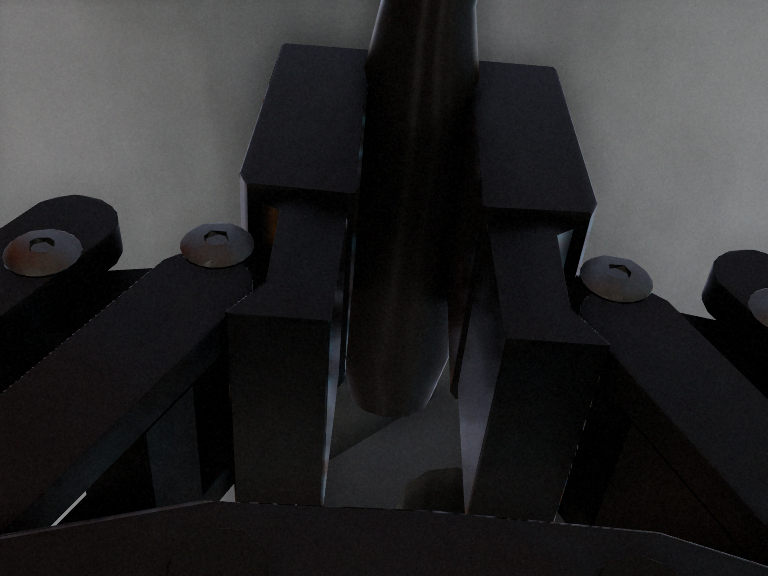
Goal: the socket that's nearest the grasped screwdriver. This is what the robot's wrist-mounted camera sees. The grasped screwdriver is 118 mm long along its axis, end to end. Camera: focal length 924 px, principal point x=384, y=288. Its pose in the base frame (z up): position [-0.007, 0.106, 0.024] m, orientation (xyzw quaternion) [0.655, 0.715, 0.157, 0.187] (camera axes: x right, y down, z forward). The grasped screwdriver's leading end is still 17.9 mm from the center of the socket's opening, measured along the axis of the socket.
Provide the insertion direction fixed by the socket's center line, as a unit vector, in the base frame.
[0.97, 0.00, -0.23]
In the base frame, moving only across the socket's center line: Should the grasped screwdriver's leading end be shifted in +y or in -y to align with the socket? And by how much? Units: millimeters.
+y, 8.3 mm
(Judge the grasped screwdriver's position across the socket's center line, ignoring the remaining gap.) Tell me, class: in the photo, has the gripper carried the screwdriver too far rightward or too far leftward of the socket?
It has carried it too far leftward.
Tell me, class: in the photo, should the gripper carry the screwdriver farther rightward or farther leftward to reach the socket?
It should carry it farther rightward.
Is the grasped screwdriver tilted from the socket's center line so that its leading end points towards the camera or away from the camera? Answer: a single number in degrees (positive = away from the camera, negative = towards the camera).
-11
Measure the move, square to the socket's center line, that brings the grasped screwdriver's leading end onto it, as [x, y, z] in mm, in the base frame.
[-0.1, 8.3, -0.3]
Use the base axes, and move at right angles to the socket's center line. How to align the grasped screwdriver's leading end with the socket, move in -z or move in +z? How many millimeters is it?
-z, 0.3 mm
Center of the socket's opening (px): x=454, y=514
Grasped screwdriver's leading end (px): x=388, y=399
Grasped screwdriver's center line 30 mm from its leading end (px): x=418, y=102
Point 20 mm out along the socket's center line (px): x=476, y=391
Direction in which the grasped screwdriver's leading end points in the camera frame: [-0.08, 0.86, 0.51]
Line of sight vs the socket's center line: 35 deg
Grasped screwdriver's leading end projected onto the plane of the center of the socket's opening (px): x=379, y=509
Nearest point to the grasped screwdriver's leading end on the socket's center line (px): x=474, y=406
